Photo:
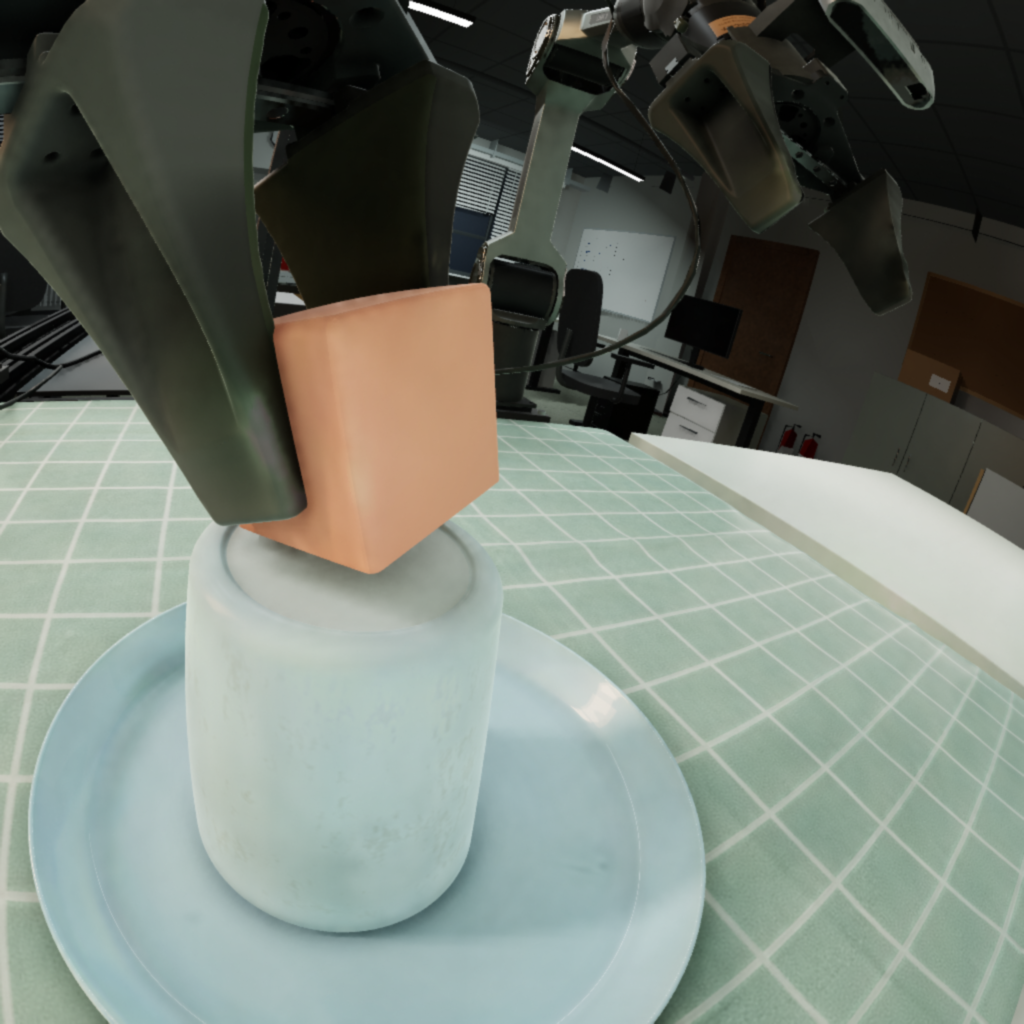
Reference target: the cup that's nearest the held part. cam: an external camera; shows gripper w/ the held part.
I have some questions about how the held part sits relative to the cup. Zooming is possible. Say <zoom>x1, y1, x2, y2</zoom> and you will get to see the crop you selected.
<zoom>10, 120, 640, 750</zoom>
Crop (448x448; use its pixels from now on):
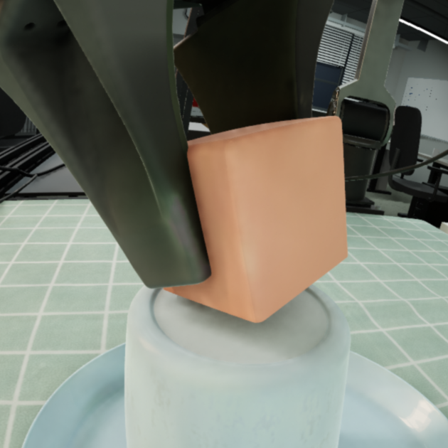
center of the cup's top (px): (241, 307)
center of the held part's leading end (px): (255, 270)
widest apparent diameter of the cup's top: 221 px
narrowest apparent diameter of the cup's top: 123 px
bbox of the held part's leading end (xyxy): [158, 238, 354, 324]
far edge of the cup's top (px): (247, 261)
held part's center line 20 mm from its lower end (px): (242, 190)
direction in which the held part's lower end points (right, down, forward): [0.06, 0.90, 0.44]
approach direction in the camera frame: [-0.24, 0.89, 0.40]
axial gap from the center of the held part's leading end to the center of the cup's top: 9.1 mm
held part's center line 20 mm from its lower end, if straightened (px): (268, 190)
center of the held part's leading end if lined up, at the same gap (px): (244, 274)
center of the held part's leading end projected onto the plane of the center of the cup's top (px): (251, 303)
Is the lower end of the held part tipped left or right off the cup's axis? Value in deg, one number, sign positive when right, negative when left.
17
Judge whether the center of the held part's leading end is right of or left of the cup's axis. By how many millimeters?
2.4 mm right
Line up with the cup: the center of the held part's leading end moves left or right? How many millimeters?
2.4 mm left
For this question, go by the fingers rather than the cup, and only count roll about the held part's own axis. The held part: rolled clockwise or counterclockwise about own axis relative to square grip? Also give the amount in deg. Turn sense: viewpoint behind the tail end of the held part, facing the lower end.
5° clockwise
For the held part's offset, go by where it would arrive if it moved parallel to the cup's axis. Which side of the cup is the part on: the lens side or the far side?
the far side
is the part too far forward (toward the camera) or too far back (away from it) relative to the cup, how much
too far back, 2.7 mm
